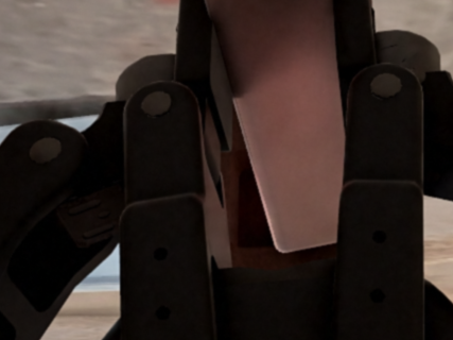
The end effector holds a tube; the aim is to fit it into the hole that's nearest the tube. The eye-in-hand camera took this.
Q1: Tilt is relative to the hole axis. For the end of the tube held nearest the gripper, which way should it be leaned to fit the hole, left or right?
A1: right

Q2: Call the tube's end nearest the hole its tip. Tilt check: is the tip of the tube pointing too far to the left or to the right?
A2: right

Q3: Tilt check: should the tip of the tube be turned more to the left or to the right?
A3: left

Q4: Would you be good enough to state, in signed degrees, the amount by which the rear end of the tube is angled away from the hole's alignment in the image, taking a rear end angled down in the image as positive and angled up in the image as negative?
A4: -18°

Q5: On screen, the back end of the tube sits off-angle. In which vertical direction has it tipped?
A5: Up

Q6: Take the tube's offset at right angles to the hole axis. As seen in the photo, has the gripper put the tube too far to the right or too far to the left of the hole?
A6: It has put it too far to the right.

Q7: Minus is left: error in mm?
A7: 10 mm

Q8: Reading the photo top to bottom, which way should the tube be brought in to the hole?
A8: Toward the top

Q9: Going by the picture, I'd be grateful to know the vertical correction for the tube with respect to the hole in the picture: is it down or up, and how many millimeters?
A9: Up, 4 mm

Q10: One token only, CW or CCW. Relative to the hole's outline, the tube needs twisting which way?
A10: CW

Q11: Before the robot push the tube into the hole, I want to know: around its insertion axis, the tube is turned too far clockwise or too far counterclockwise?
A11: Too far counterclockwise
